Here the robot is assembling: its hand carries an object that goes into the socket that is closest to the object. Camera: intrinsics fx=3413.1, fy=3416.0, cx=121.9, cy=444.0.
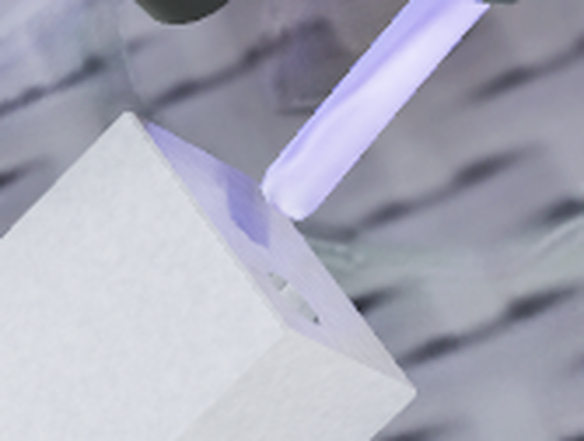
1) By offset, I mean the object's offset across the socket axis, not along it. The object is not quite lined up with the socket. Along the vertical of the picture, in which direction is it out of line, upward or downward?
Upward

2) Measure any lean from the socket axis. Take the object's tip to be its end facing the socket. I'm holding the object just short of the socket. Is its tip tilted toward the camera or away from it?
Toward the camera.

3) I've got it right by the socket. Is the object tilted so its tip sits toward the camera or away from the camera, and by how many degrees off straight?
Tip toward the camera, 4.8°

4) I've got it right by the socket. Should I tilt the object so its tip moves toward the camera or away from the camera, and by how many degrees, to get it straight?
Tip away from the camera, 4.8°

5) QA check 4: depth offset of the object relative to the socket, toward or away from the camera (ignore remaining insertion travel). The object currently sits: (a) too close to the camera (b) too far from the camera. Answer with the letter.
b

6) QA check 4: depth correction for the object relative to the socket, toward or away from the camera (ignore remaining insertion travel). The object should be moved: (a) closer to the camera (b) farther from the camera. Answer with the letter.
a

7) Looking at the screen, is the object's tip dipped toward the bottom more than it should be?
Yes
